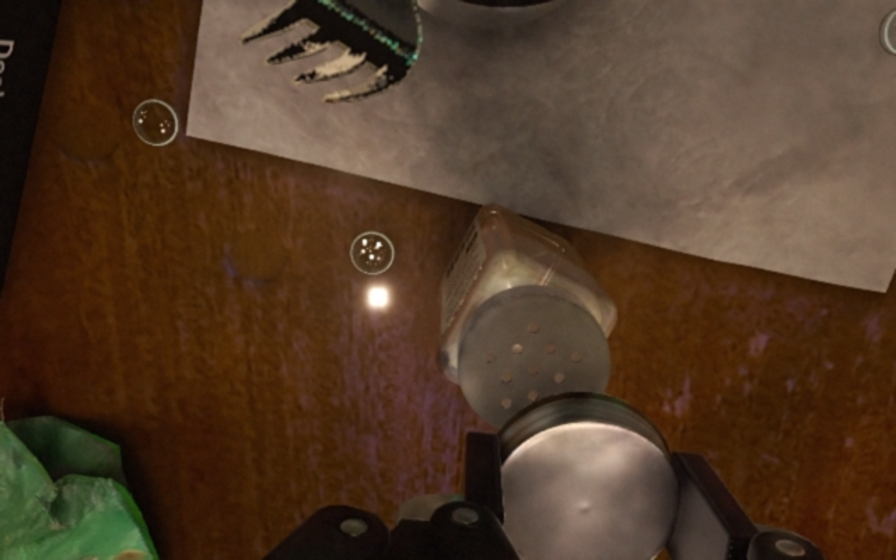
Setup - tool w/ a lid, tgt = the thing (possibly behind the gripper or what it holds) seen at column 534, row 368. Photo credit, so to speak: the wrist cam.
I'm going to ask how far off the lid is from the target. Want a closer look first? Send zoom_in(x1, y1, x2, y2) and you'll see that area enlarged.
zoom_in(400, 180, 780, 560)
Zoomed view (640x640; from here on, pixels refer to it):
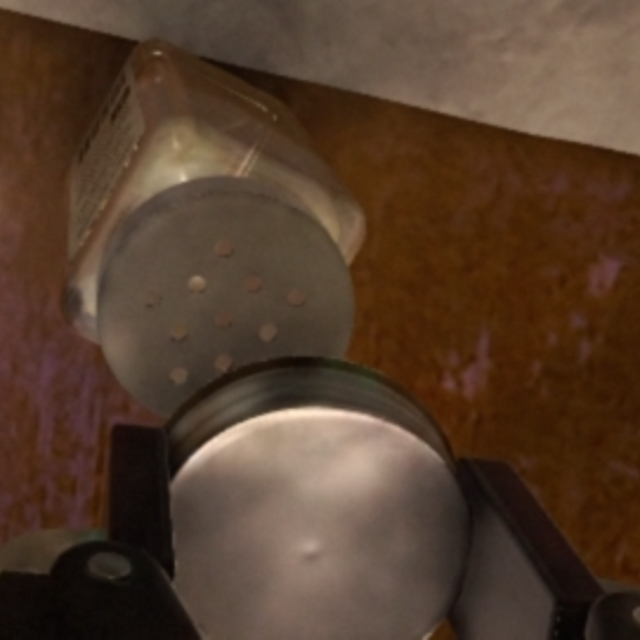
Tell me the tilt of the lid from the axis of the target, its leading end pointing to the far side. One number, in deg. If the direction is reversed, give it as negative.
-1
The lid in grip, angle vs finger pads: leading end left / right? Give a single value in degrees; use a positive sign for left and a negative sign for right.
0
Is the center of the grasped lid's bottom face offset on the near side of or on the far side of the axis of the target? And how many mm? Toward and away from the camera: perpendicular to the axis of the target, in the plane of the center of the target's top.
18.0 mm to the far side
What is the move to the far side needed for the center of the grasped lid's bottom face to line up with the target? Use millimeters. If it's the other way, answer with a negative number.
-18.0
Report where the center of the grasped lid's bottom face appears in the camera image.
[297, 496]
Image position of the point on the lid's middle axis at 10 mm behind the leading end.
[308, 538]
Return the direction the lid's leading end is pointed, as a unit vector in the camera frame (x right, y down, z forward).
[0.03, -0.30, 0.95]
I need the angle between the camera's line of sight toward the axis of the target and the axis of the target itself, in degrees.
24
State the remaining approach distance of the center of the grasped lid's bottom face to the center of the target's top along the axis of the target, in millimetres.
24.7 mm
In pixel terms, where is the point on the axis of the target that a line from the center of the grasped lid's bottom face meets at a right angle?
[247, 387]
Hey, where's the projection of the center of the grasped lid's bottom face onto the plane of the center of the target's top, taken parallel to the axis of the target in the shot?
[270, 412]
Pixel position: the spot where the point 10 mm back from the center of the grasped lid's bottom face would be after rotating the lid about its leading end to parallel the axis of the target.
[310, 536]
